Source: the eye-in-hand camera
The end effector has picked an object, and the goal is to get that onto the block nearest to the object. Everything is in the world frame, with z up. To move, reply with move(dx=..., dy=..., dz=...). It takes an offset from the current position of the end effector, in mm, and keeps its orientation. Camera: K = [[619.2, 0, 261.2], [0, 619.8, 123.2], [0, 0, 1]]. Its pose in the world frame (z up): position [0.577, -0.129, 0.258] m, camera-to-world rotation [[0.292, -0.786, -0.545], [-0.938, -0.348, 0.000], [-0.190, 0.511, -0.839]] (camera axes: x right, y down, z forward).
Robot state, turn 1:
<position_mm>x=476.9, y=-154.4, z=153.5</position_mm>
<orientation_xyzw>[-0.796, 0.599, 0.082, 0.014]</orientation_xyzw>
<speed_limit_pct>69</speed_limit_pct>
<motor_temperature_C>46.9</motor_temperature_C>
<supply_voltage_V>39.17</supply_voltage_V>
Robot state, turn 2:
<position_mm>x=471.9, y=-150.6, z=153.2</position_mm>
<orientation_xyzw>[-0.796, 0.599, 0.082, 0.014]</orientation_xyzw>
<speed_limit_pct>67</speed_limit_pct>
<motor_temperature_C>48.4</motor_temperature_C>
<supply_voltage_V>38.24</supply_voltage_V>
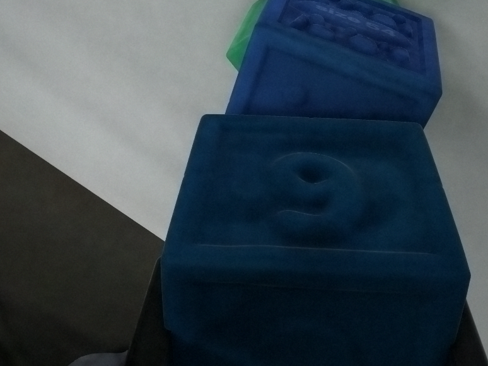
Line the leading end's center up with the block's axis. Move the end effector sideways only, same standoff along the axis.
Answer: move(dx=8.8, dy=2.5, dz=0.0)
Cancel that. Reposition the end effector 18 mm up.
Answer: move(dx=0.0, dy=0.0, dz=18.0)
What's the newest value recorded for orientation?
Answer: [-0.796, 0.599, 0.082, 0.014]
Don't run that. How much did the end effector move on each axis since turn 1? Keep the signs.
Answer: x=-5.0, y=3.8, z=-0.3
